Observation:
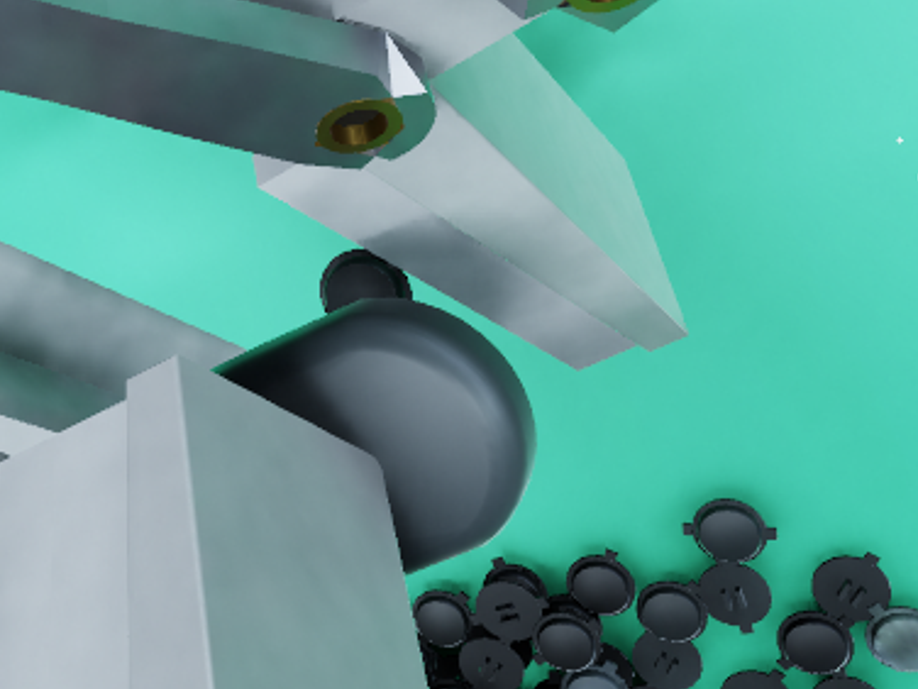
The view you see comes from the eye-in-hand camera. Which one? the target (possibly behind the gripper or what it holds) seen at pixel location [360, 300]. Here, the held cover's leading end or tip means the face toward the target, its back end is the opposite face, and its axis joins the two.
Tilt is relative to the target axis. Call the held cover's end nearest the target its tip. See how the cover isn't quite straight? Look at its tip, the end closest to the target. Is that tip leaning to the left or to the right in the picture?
Right

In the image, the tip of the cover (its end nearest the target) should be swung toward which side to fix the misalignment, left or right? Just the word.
left

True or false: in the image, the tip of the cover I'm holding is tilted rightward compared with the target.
True

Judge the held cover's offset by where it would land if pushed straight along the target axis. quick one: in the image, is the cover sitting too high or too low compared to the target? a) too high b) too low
a

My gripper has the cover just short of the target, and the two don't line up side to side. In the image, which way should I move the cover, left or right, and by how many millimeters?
Left, 8.6 mm

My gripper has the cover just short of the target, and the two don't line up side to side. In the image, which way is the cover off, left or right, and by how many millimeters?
Right, 8.6 mm

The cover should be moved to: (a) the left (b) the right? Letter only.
a
